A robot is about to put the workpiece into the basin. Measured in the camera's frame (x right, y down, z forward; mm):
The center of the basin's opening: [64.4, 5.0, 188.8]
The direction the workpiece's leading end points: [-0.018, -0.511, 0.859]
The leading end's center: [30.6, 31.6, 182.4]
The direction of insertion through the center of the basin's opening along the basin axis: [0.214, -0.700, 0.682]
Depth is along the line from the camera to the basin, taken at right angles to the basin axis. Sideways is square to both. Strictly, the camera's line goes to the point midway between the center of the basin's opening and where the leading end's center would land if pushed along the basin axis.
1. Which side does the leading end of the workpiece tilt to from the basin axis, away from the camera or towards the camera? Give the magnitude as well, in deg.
away, 13°
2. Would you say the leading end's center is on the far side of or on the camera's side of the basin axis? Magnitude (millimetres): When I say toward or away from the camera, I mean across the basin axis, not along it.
far side, 9.7 mm
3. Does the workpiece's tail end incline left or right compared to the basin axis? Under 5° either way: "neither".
right
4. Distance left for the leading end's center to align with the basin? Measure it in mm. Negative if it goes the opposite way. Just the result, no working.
-29.8
